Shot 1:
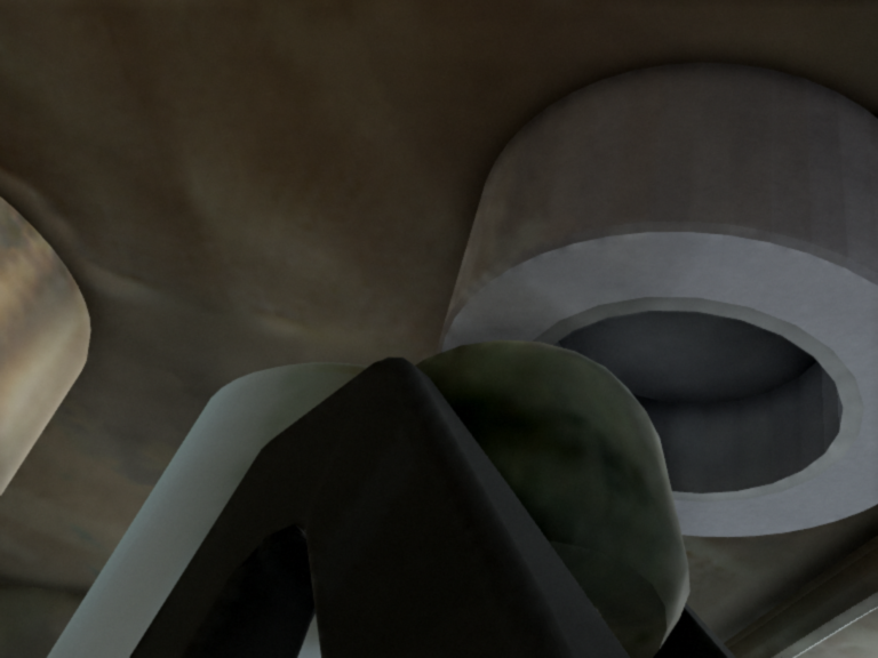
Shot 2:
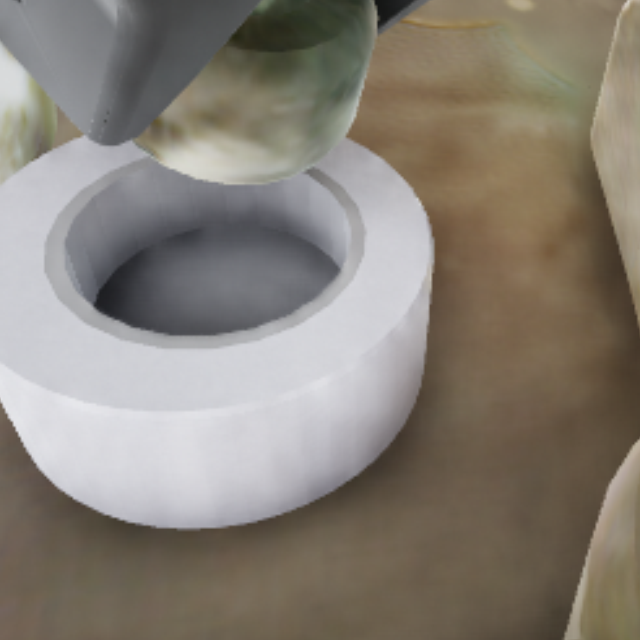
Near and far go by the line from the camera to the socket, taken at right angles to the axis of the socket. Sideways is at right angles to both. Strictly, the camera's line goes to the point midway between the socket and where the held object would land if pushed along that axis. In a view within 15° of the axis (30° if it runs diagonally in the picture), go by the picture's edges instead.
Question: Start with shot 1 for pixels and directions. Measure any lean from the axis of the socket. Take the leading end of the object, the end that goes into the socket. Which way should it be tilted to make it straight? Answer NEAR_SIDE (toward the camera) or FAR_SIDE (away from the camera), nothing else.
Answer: NEAR_SIDE

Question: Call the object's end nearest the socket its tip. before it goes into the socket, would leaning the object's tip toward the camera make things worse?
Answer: no

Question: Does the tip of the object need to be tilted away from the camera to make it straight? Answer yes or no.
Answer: no

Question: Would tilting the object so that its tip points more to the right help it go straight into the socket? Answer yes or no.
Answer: yes

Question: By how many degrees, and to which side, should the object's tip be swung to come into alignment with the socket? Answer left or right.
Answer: 12 degrees, right

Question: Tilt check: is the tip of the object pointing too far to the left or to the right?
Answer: left

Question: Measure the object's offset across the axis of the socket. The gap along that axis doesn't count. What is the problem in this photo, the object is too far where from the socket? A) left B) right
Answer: A

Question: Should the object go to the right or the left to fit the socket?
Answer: It should go to the right.

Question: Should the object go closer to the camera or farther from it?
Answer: Farther

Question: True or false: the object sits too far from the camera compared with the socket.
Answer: False
